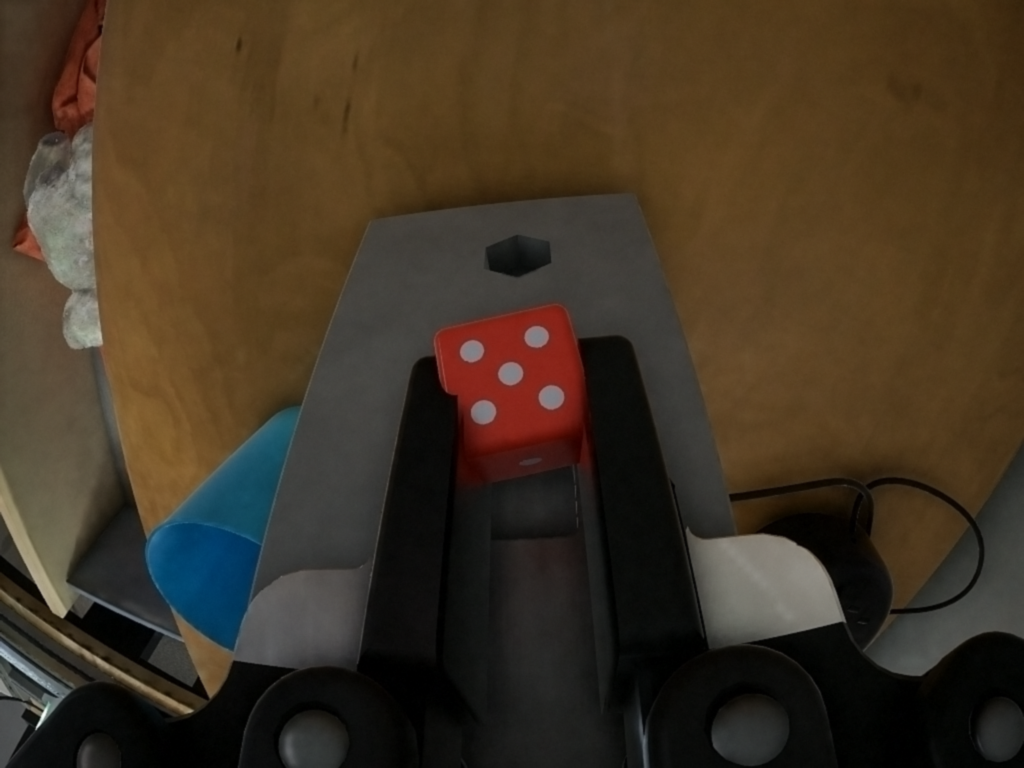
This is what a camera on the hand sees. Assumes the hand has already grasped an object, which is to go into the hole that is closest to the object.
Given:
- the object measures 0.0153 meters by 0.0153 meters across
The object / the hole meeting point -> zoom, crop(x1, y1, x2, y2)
crop(370, 230, 740, 600)
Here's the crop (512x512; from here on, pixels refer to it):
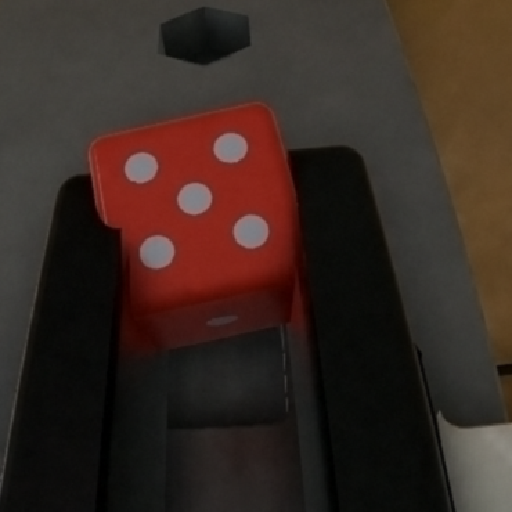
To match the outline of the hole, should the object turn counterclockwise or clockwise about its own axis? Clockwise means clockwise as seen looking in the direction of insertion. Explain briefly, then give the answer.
Across its leading end, its midline runs from (131, 279) to (289, 245)
Matched to the hole, that would run from (130, 267) to (291, 257)
So it's rolled about 10° counterclockwise
Answer: clockwise
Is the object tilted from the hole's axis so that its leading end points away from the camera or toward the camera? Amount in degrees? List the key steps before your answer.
Leading end at (210, 262)
10 mm back along its center line: (201, 224)
If it were straight, that would be at (198, 189)
The difference has a component of 29.9 px toward the camera
At about 8.96 px/mm, that's 29.9 / 8.96 = 3.3 mm
Its tail end leans asin(3.3 / 10) = 19° that way, so its leading end points away from the camera
Answer: away, 19°
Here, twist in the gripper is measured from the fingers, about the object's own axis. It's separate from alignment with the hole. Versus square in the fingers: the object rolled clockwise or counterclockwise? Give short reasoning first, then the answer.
Across its leading end, its midline runs from (131, 279) to (289, 245)
Square in the fingers, that would run from (130, 268) to (291, 256)
So it's rolled about 8° counterclockwise
Answer: counterclockwise
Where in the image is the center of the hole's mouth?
(204, 355)
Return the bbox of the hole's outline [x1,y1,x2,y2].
[120, 285, 289, 431]
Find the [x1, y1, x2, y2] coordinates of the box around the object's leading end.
[119, 173, 309, 357]
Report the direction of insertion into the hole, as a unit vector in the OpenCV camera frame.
[0.12, 0.66, 0.74]
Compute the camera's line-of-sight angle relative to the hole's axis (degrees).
31°
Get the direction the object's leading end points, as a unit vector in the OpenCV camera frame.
[0.09, 0.37, 0.92]
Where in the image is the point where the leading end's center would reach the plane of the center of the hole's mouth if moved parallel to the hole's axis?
(225, 352)
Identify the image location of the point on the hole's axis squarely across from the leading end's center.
(184, 266)
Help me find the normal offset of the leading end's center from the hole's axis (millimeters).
2.4 mm
